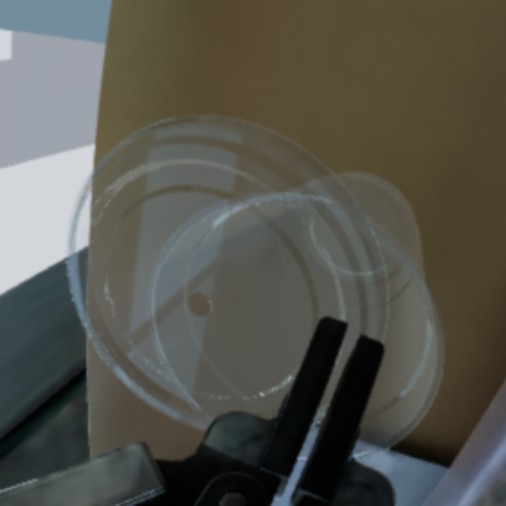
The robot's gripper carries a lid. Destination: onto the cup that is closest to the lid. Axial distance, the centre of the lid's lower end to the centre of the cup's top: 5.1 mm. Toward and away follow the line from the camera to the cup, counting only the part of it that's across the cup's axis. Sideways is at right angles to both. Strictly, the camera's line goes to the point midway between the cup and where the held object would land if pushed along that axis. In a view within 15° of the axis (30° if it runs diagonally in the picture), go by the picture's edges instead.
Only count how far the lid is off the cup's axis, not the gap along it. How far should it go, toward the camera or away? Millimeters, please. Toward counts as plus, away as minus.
-3.7 mm
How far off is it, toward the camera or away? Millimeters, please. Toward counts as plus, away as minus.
+3.7 mm
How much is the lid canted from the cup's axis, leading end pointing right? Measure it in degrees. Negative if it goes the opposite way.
-1
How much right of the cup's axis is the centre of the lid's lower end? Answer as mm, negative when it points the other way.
-25.4
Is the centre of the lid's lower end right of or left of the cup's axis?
left
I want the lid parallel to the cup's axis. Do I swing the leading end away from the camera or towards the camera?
towards
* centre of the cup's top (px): (282, 349)
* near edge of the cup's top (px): (385, 236)
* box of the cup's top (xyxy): [146, 192, 444, 465]
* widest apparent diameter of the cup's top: 312 px
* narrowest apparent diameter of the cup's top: 254 px
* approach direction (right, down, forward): [0.39, -0.33, 0.86]
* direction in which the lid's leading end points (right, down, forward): [0.36, -0.33, 0.87]
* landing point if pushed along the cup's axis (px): (219, 284)
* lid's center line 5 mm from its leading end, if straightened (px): (203, 300)
